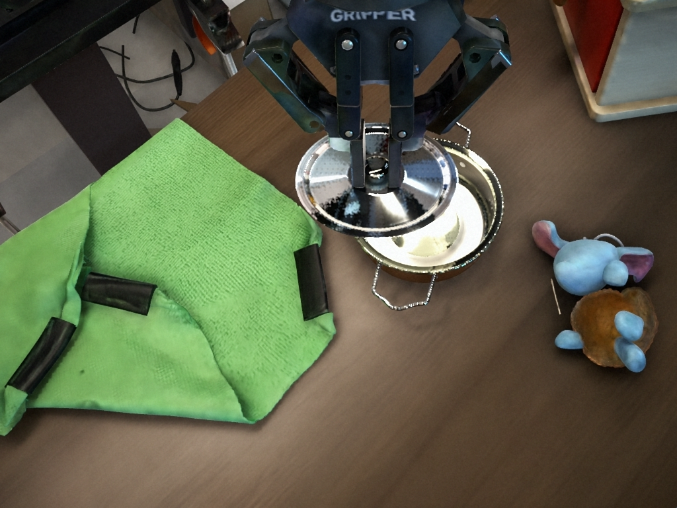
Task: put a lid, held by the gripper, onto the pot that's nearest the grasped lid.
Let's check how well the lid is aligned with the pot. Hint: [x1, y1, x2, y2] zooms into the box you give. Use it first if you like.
[200, 0, 570, 370]
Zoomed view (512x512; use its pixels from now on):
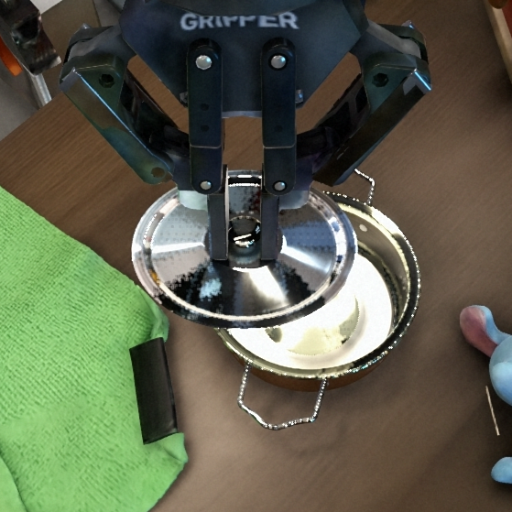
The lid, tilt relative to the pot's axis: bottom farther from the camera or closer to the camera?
closer
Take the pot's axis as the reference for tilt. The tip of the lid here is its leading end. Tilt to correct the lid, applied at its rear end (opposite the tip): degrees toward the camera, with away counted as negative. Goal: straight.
12.5°
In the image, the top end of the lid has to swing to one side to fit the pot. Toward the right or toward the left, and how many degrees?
Toward the left, 2.9°
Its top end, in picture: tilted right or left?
right
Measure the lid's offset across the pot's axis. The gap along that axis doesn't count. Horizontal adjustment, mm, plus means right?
29.1 mm
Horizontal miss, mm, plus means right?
-29.1 mm
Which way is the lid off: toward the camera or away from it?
Away from the camera, 3.2 mm.
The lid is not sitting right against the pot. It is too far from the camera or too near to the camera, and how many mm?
Too far from the camera, by 3.2 mm.
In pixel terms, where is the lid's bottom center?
[243, 247]
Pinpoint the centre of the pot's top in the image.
[310, 279]
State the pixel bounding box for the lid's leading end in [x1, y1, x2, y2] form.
[133, 174, 354, 331]
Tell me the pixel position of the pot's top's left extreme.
[200, 284]
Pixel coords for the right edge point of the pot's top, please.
[421, 275]
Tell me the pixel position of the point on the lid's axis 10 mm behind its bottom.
[243, 231]
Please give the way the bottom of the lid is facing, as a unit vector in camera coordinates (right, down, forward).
[0.04, 0.62, 0.78]
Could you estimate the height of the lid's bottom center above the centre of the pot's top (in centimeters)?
2.50 cm
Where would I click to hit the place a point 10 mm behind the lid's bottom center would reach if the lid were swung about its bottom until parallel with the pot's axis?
[242, 235]
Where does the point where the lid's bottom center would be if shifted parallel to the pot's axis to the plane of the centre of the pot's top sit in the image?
[246, 276]
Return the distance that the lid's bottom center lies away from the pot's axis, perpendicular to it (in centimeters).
2.93 cm
